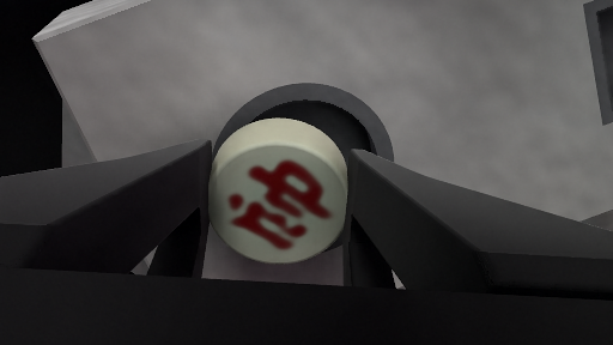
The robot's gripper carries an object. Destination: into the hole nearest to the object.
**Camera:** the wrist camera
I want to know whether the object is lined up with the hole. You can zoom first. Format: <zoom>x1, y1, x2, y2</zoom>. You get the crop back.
<zoom>70, 5, 410, 345</zoom>
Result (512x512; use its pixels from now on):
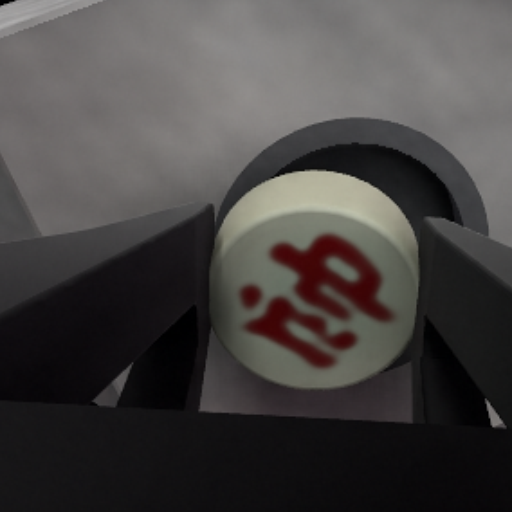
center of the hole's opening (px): (352,254)
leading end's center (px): (316,261)
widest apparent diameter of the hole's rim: 230 px
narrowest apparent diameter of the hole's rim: 210 px
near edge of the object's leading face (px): (287,170)
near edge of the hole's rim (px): (321,148)
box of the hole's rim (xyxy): [237, 143, 464, 356]
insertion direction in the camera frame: [-0.13, -0.38, 0.92]
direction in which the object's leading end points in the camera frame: [0.00, -0.48, 0.88]
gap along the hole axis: 6.0 mm
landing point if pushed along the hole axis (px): (312,244)
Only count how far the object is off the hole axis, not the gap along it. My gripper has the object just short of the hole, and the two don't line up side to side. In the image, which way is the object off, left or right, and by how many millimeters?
Left, 4.8 mm
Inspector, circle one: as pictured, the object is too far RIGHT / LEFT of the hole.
Left
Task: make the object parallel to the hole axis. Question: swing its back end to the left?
no
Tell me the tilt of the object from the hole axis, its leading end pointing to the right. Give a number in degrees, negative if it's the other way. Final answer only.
9
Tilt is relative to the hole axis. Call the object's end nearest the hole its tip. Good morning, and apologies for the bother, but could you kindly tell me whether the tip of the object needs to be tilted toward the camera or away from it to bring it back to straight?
Away
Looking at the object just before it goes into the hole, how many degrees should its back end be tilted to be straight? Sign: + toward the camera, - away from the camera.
+4°
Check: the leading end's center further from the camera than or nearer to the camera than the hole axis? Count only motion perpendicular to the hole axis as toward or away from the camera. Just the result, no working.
nearer
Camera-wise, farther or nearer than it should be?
Nearer
